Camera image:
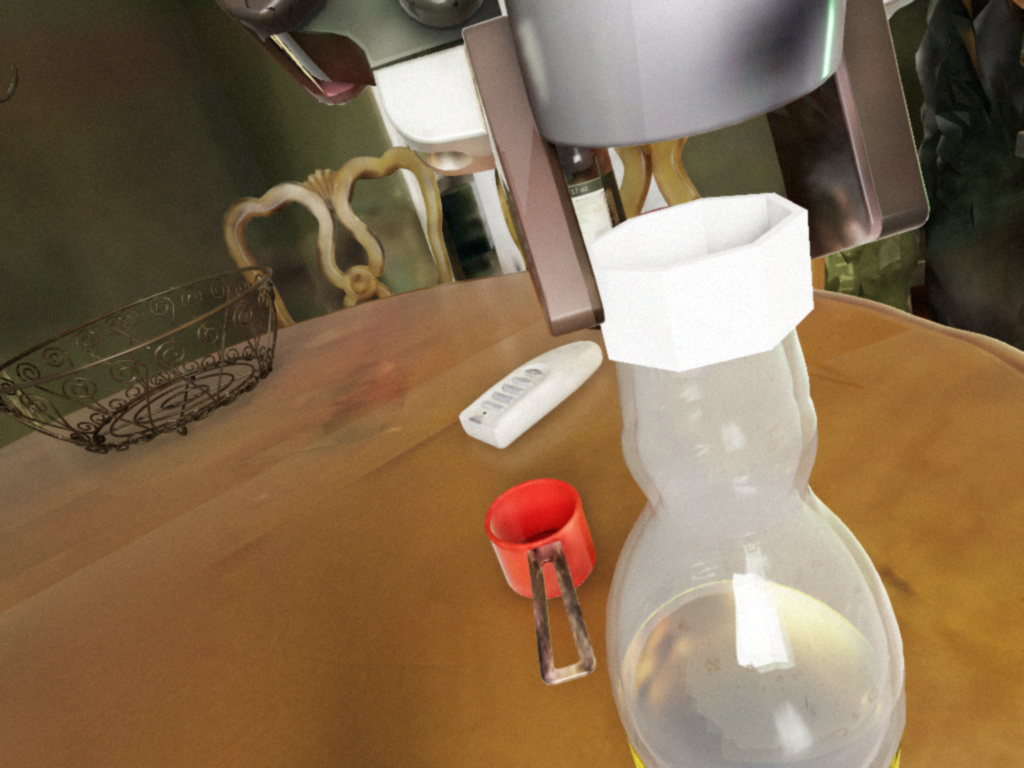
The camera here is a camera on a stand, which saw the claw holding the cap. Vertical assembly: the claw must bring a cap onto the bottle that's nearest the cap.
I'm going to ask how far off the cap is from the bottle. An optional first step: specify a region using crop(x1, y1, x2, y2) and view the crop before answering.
crop(500, 0, 1000, 500)
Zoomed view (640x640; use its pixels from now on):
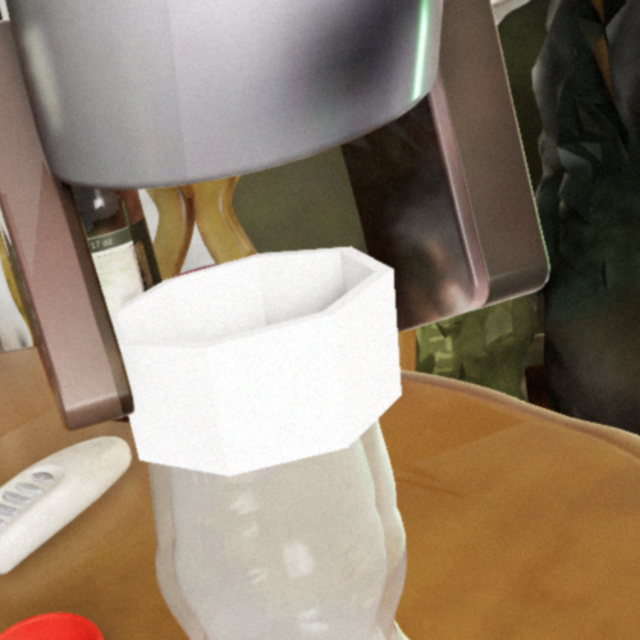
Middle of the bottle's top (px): [235, 293]
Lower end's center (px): [225, 120]
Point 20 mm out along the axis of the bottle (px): [203, 93]
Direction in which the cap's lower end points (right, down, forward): [0.25, 0.77, 0.58]
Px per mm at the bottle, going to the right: 9.7
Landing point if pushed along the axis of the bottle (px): [253, 298]
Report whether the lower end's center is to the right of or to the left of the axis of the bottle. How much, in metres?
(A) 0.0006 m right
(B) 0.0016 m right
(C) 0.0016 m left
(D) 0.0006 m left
B
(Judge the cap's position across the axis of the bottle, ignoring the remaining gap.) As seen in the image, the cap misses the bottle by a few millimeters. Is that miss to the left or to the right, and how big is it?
To the right, 1.6 mm
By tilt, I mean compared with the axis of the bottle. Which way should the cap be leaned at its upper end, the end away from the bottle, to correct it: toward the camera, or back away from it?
Back away from it
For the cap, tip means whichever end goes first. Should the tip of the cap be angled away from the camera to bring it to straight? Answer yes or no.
no
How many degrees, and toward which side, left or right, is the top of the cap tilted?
4 degrees, right
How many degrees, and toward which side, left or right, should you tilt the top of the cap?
4 degrees, left
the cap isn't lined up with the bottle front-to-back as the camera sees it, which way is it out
forward, toward the camera
